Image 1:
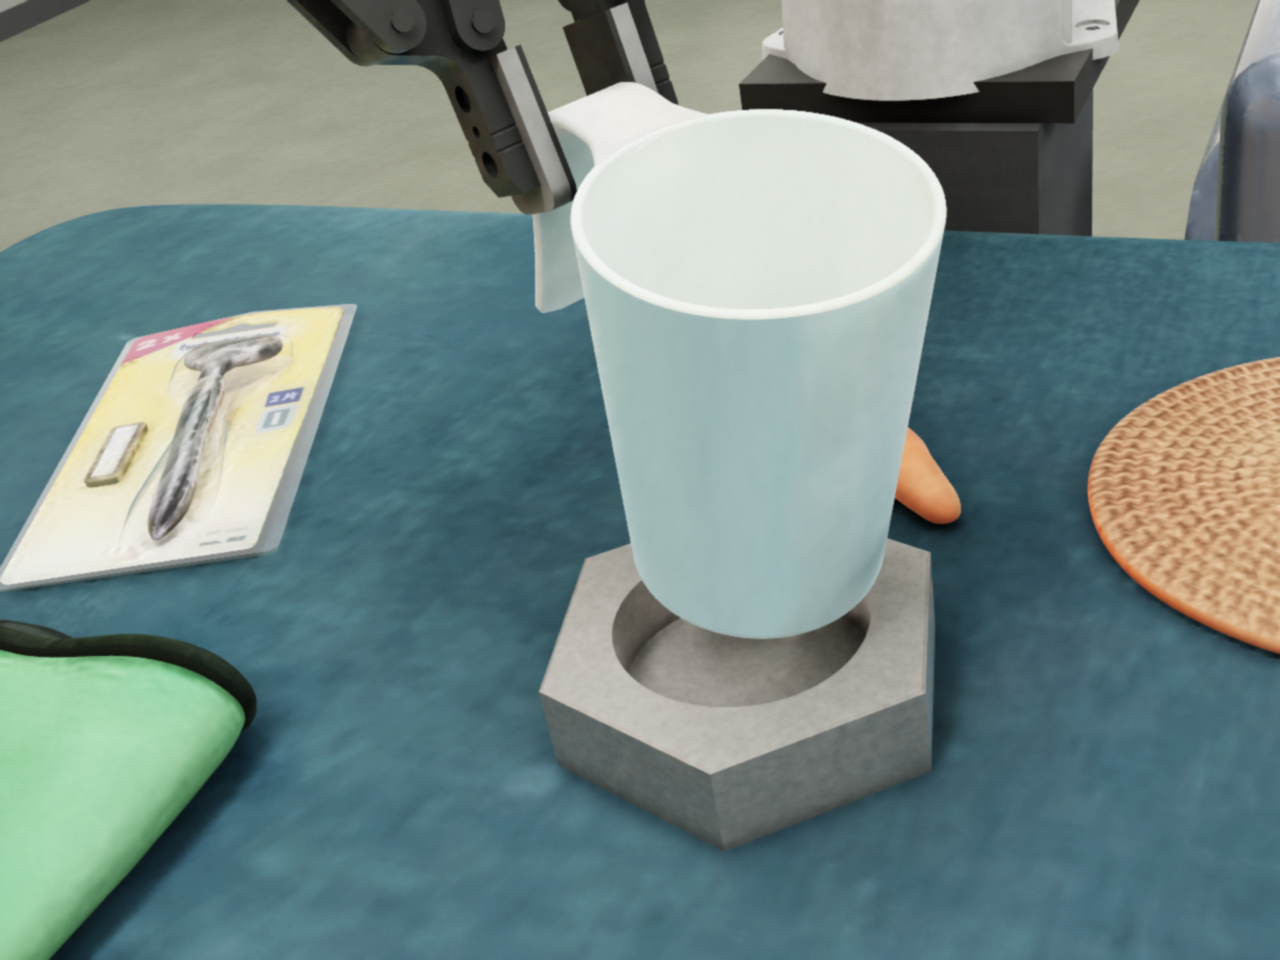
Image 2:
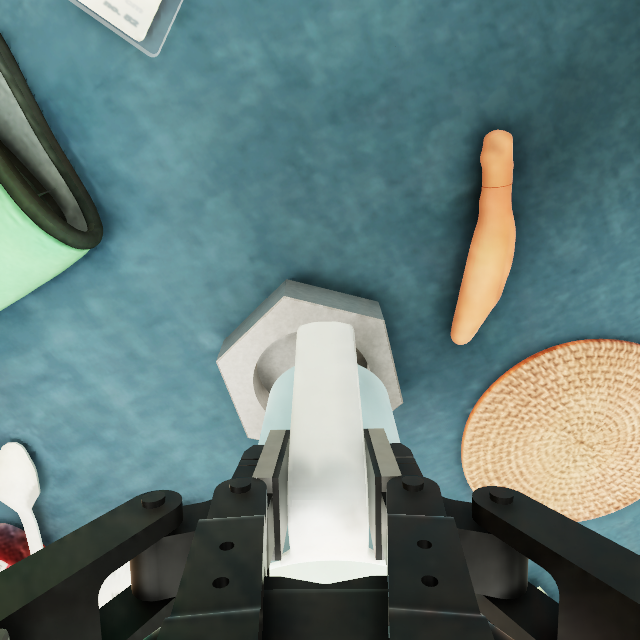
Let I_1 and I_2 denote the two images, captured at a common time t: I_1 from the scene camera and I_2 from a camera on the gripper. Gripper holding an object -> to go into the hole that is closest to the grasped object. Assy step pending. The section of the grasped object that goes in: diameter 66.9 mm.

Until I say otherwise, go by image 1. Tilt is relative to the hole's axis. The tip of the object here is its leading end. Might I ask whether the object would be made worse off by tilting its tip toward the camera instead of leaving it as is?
No
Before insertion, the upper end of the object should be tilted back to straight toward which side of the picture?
Left
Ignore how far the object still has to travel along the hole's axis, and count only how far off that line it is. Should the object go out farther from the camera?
No
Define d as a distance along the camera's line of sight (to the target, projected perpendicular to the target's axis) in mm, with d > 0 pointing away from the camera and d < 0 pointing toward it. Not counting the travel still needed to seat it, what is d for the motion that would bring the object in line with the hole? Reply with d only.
-5
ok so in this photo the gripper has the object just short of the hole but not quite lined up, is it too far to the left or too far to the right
too far to the right
